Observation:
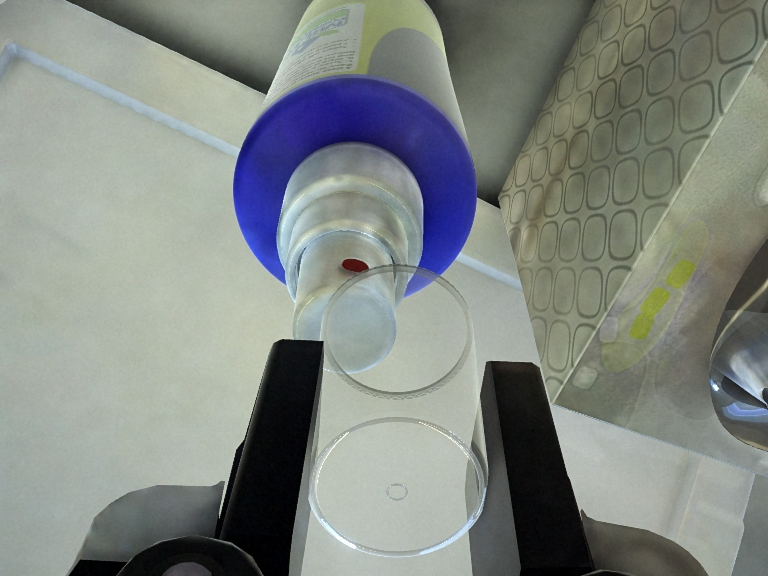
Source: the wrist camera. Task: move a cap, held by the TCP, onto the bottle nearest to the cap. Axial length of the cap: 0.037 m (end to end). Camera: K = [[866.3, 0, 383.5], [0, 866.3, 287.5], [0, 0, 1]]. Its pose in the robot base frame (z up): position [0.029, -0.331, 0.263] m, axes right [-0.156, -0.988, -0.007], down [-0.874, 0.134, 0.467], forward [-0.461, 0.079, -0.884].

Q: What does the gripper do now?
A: Shift the cap 8.0 mm to the left. Then slide it straight on.
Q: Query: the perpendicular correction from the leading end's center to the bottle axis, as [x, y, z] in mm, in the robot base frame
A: [0.7, 8.1, 0.0]
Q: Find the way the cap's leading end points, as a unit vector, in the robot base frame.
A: [-0.03, 0.00, -1.00]
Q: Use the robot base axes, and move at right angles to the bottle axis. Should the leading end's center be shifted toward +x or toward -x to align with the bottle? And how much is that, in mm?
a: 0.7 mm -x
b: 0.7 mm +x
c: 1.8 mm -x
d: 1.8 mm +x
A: b
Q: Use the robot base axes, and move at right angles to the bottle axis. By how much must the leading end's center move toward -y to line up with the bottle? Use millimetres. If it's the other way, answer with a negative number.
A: -8.1
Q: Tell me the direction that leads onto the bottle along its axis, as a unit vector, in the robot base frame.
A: [0.00, 0.00, -1.00]
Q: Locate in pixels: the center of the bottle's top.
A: (343, 332)
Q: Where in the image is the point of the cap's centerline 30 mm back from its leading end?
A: (396, 454)
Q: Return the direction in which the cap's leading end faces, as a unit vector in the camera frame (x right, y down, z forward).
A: [0.01, -0.44, 0.90]
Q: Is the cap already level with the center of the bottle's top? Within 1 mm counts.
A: Yes
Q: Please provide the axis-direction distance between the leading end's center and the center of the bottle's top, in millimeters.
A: 0.9 mm
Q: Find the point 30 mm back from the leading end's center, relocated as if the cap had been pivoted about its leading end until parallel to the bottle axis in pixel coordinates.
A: (398, 460)
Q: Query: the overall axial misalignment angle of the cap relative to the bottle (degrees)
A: 2°
